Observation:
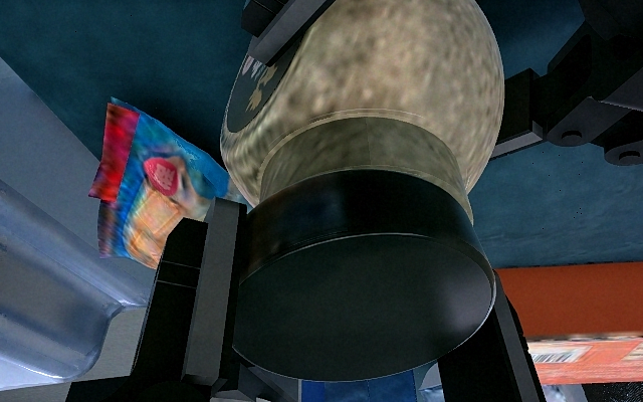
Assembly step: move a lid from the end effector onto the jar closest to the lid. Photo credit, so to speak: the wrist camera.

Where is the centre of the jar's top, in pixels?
[363, 242]

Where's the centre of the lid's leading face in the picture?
[349, 260]

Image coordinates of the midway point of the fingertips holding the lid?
[351, 261]

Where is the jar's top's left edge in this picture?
[257, 249]

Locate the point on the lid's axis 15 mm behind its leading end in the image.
[358, 312]

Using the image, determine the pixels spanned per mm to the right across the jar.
3.9

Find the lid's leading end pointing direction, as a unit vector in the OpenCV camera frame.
[-0.08, -0.69, 0.72]

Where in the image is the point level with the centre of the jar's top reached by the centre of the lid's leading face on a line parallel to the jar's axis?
[348, 245]

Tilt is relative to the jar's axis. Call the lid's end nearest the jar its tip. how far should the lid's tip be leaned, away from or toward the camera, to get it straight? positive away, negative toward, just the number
-6°

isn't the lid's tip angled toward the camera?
no

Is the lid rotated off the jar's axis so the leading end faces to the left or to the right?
left

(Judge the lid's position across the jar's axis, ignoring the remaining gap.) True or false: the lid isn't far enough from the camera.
False

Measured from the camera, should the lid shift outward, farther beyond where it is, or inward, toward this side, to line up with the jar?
Inward

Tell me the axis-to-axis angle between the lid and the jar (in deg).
8°
